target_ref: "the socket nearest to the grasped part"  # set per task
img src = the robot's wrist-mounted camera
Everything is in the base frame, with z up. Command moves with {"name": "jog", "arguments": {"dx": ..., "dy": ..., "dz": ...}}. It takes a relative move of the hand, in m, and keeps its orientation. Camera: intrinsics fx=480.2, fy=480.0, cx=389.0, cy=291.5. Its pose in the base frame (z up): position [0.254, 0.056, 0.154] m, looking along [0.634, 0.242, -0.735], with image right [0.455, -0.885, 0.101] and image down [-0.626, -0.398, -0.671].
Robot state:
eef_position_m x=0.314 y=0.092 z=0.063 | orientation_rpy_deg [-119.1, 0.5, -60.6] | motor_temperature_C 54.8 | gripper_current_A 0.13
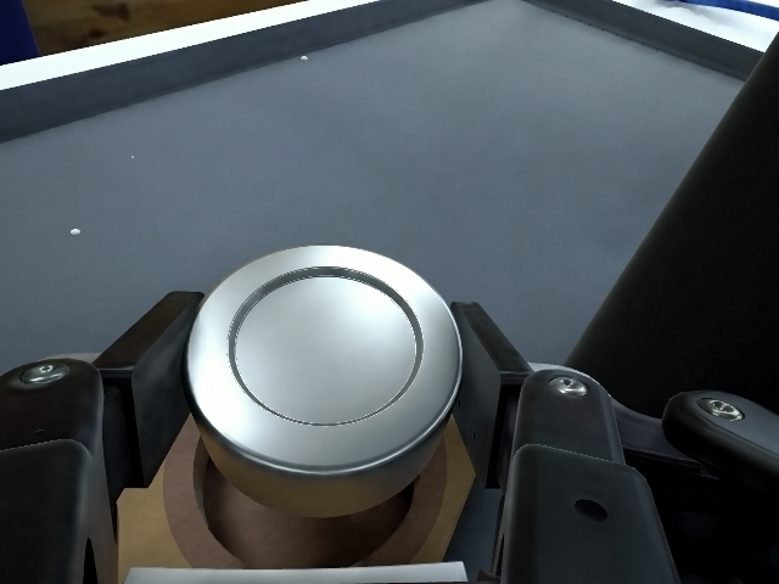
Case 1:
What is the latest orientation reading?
[-119.1, 0.5, -60.6]

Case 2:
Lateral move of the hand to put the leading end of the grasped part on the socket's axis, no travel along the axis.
{"name": "jog", "arguments": {"dx": -0.006, "dy": 0.001, "dz": 0.000}}
